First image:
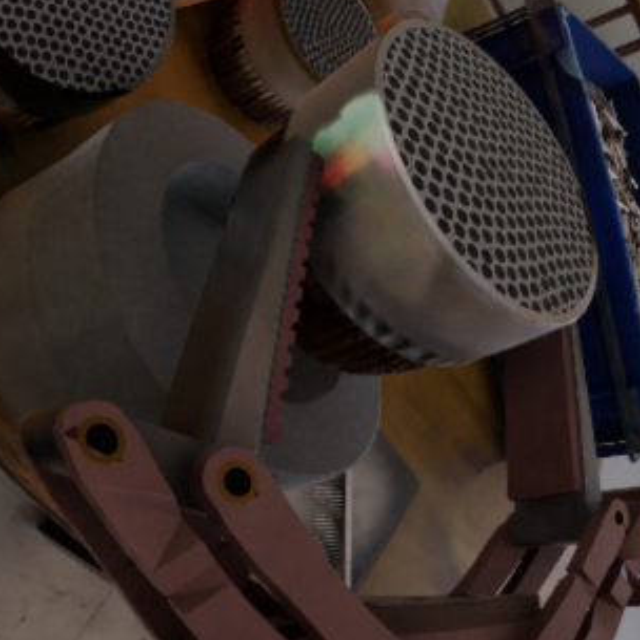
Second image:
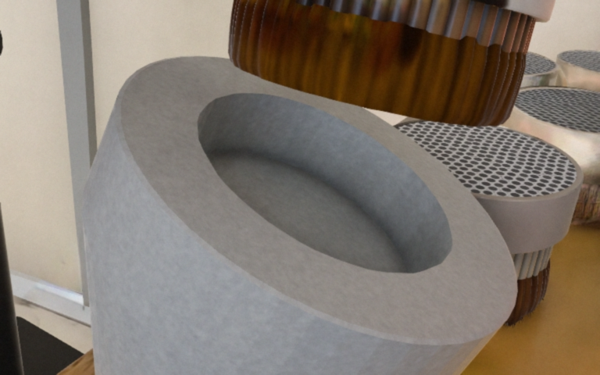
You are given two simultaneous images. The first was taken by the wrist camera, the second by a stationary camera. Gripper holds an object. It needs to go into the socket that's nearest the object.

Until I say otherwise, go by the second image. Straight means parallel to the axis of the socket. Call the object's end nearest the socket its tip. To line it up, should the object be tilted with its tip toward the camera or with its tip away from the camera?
Tilt it 11.9° with its tip away from the camera.
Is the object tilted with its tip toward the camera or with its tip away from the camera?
It's tilted 11.9° with its tip toward the camera.
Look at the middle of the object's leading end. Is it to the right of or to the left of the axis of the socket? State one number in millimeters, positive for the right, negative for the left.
-3
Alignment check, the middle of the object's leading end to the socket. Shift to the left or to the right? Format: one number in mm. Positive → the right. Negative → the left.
3
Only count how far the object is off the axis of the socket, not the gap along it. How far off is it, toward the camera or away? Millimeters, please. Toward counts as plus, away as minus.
+3 mm
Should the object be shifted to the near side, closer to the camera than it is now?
No
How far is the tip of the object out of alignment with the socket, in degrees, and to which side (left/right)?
16.5 degrees, right
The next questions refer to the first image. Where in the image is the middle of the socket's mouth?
[262, 277]
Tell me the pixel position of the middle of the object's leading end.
[343, 249]
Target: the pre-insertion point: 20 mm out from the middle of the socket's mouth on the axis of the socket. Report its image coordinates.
[313, 249]
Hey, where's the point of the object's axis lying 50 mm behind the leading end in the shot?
[480, 171]
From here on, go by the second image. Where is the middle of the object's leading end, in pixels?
[365, 89]
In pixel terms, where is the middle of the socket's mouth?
[330, 172]
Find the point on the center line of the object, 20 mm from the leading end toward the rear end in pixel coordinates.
[383, 14]
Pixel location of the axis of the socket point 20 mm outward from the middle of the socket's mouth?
[362, 117]
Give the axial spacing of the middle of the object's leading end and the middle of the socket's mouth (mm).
28 mm
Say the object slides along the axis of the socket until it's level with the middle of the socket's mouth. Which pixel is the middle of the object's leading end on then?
[318, 171]
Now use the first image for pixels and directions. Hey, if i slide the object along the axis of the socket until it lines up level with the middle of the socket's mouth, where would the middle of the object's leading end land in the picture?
[267, 290]
